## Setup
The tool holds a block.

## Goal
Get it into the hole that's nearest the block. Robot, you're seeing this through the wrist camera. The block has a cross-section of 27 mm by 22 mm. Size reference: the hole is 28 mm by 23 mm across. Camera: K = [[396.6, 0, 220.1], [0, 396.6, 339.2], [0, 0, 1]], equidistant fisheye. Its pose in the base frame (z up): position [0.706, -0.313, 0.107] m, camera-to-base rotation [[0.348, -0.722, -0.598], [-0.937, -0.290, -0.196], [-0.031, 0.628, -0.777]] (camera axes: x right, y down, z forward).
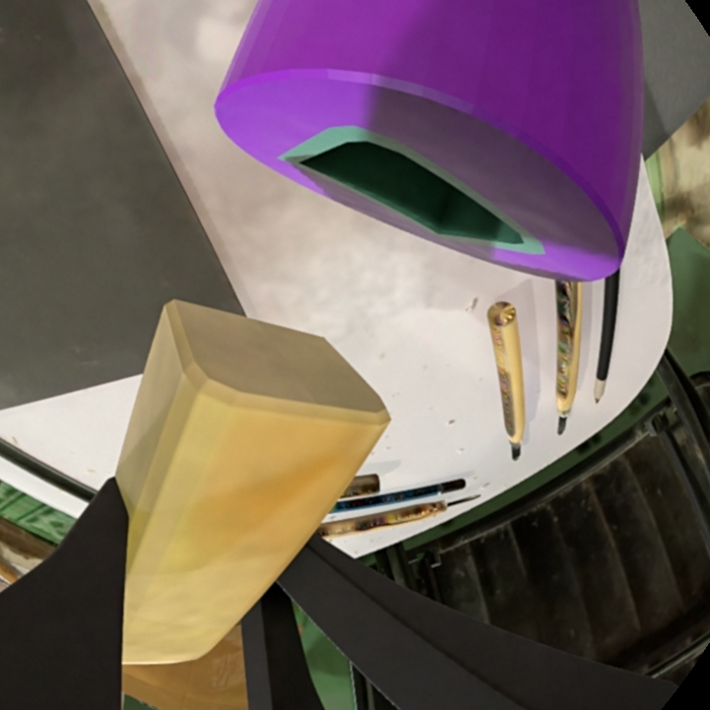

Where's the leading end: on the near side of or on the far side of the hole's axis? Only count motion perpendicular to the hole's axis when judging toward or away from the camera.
Near side
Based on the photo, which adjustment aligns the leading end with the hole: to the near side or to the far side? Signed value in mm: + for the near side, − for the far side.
-7
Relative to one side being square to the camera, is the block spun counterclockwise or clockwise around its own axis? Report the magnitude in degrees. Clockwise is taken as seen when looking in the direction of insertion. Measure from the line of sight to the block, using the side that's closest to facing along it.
31.9 degrees clockwise
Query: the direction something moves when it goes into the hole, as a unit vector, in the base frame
[0.92, 0.00, -0.39]
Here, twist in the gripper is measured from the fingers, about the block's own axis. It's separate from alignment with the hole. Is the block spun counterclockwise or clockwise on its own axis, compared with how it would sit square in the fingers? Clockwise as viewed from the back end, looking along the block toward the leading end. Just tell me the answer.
Clockwise
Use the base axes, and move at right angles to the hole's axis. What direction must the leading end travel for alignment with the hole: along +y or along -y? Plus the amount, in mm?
11 mm -y
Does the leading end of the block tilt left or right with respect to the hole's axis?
Right
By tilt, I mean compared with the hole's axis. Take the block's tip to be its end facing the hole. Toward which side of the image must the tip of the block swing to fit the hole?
Left
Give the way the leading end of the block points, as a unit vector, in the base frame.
[0.96, 0.01, -0.27]
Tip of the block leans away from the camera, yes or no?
No
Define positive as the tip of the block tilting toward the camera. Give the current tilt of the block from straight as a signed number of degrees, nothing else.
7.1
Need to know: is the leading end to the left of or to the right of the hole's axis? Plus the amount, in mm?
8 mm left
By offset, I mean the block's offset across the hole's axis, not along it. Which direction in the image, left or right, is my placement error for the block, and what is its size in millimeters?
Left, 8 mm
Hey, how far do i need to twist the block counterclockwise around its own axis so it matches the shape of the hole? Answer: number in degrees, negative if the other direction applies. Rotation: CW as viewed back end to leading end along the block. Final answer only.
+10.1
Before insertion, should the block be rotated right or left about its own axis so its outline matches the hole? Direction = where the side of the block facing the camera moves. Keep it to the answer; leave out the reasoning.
Left
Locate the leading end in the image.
(282, 356)
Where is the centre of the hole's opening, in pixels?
(414, 197)
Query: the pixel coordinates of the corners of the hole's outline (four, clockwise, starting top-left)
(297, 162), (366, 133), (537, 248), (438, 233)
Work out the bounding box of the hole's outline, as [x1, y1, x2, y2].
[297, 133, 537, 248]
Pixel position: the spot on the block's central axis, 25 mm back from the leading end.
(215, 495)
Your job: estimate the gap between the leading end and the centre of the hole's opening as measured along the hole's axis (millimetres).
26
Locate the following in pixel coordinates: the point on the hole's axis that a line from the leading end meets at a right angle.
(346, 371)
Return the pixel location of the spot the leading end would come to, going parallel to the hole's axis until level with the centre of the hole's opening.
(356, 159)
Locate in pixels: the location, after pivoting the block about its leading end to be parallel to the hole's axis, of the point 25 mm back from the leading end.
(215, 510)
